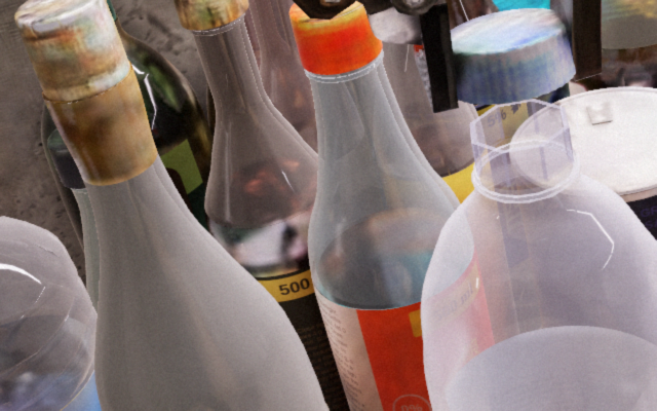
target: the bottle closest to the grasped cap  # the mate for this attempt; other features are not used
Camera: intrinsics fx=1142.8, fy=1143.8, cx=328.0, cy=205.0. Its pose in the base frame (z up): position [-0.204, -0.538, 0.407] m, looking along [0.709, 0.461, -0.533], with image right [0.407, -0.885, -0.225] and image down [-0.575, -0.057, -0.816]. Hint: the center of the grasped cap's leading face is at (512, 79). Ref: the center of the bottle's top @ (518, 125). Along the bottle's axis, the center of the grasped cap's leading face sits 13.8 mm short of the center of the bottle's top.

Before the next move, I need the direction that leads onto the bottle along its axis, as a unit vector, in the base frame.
[0.00, 0.00, -1.00]
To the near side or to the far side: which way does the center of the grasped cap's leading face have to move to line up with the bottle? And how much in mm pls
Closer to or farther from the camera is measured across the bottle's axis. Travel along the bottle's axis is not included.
0 mm
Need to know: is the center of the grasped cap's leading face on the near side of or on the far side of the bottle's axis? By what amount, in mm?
0 mm
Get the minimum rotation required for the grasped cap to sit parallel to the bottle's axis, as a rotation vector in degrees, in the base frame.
[3, -7, 0]
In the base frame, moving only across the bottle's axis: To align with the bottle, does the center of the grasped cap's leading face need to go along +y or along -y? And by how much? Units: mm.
0 mm
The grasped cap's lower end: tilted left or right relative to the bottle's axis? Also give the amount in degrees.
0 deg
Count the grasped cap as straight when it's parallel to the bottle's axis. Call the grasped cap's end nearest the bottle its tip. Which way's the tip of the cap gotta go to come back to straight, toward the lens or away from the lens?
Away
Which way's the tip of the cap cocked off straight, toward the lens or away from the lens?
Toward
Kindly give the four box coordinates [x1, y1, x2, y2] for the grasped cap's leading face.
[449, 56, 576, 105]
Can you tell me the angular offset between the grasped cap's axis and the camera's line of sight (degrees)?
69 deg
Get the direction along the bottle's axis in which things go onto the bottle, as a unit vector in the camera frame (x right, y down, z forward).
[0.23, 0.82, 0.53]
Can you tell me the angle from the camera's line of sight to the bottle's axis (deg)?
60 deg
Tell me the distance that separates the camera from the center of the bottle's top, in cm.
31.1 cm
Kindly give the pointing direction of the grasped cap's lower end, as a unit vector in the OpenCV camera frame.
[0.22, 0.88, 0.42]
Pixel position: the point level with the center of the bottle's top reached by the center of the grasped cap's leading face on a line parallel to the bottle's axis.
(519, 124)
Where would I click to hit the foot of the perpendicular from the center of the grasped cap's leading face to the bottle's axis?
(511, 80)
